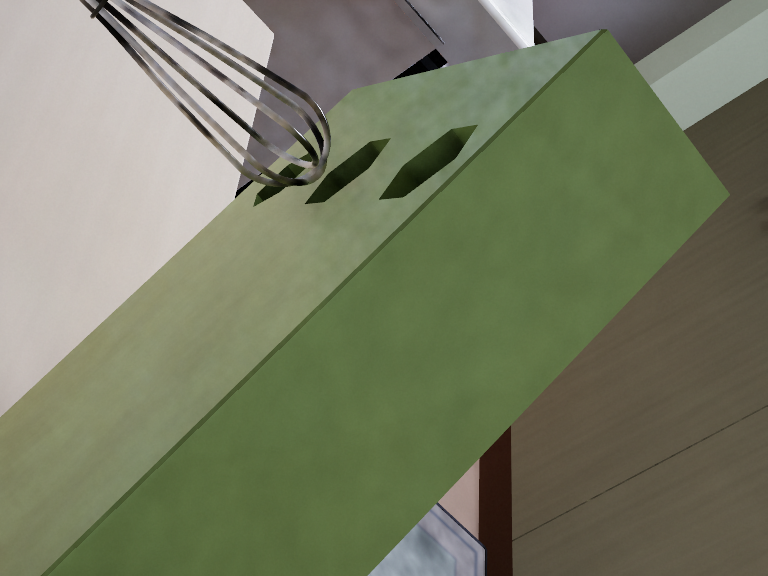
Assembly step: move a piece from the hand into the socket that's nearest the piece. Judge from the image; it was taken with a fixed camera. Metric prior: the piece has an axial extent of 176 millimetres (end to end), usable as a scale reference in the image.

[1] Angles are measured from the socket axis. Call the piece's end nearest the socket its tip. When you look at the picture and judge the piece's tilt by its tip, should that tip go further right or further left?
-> The tip should go further left.

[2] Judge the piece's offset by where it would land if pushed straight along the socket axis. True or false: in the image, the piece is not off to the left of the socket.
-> False

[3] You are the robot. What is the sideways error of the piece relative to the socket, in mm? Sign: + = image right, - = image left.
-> -3.5 mm
